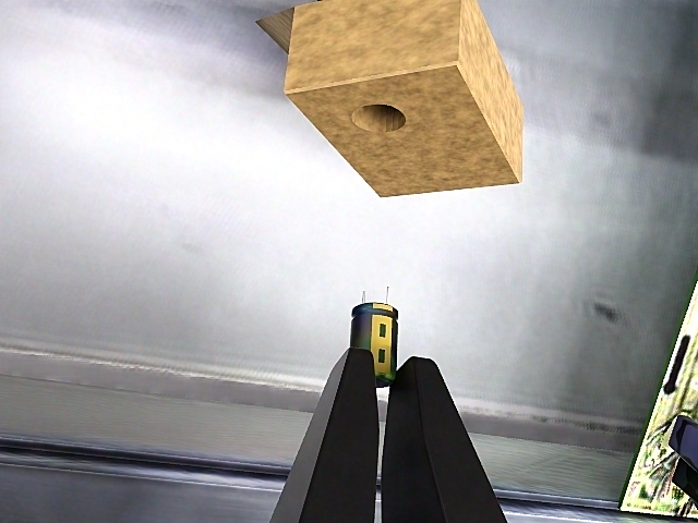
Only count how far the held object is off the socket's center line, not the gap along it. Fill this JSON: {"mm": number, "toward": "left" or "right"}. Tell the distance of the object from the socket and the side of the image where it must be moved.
{"mm": 2.0, "toward": "left"}

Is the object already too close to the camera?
No

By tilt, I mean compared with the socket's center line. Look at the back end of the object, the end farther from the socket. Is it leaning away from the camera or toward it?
Toward it

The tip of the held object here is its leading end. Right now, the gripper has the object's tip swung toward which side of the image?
Left
